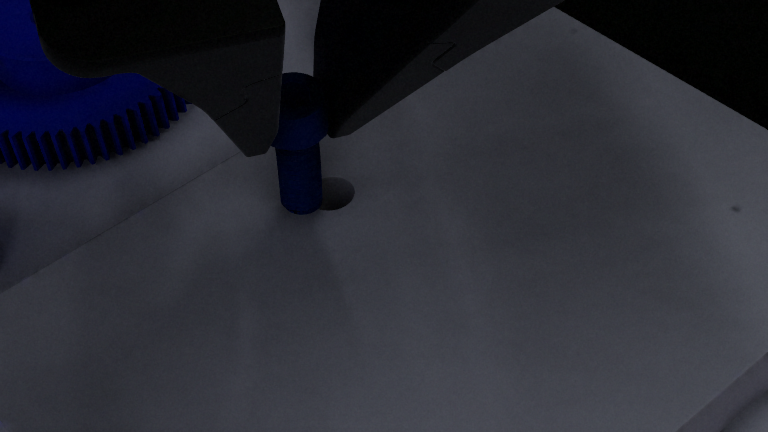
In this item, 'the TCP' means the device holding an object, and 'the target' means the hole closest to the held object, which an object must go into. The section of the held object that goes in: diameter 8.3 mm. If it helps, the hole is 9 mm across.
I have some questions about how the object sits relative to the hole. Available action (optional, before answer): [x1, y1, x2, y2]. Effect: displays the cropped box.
[210, 90, 400, 280]
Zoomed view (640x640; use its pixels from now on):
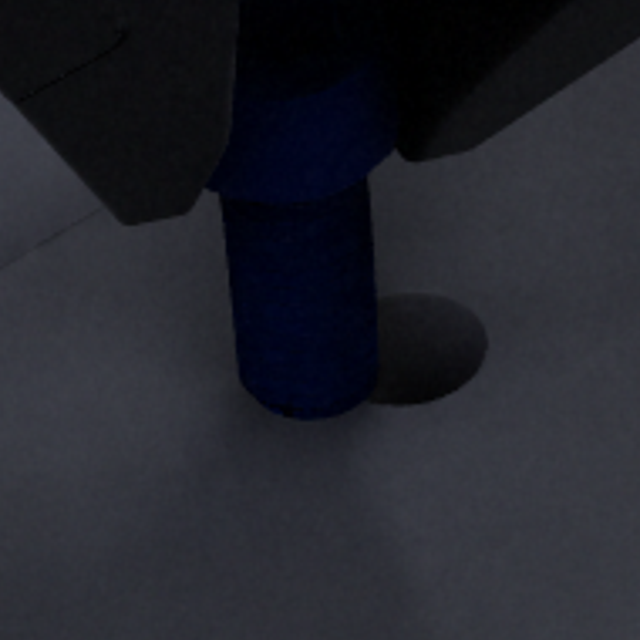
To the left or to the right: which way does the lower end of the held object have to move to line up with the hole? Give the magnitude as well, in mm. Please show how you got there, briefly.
Leading end at (309, 370), hole at (406, 346)
Gap along the axis ≈ 1.4 mm
Pushed straight in, it lands at (312, 387)
Its miss has a component of 99.9 px to the left
Scale that way ≈ 17.11 px/mm
Offset = 99.9 / 17.11 = 5.8 mm
=> Right, 5.8 mm
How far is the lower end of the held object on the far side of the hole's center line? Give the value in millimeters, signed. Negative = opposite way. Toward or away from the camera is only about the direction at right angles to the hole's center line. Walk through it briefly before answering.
Leading end at (309, 370), hole at (406, 346)
Gap along the axis ≈ 1.4 mm
Pushed straight in, it lands at (312, 387)
Its miss has a component of 26.2 px nearer to the camera
Scale that way ≈ 11.89 px/mm
Offset = 26.2 / 11.89 = 2.2 mm
=> -2.2
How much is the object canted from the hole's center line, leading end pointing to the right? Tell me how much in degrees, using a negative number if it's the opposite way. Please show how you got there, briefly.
Leading end at (309, 370)
20 mm back along its center line: (286, 126)
If it were straight, that would be at (266, 110)
The difference has a component of 17.9 px to the right
At about 18.37 px/mm, that's 17.9 / 18.37 = 1.0 mm
Its upper end leans asin(1.0 / 20) = 3° that way, so its leading end points to the left
=> -3
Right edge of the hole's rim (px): (484, 334)
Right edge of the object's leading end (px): (380, 361)
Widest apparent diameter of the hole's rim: 156 px
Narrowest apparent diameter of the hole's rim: 108 px
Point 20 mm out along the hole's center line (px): (370, 88)
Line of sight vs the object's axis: 42°
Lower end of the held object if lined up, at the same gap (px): (404, 329)
